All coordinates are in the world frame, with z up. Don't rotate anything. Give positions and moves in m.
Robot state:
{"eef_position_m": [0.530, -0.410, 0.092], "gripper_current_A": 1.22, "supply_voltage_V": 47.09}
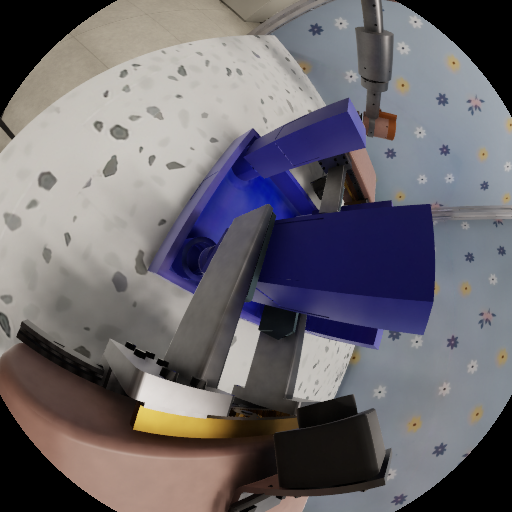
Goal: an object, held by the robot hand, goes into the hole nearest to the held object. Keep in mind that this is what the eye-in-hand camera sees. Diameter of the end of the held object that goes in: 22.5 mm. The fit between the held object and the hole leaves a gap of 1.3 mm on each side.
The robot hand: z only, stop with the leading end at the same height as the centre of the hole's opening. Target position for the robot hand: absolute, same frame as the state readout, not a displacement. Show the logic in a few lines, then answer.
Now at [0.530, -0.410, 0.092]
Move by [0.000, 0.000, -0.008]
x: 0.530 + 0.000 = 0.530
y: -0.410 + 0.000 = -0.410
z: 0.092 - 0.008 = 0.084
Answer: [0.530, -0.410, 0.084]

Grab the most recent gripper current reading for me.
1.22 A

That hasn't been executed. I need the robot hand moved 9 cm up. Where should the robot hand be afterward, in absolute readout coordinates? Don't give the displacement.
[0.530, -0.410, 0.182]
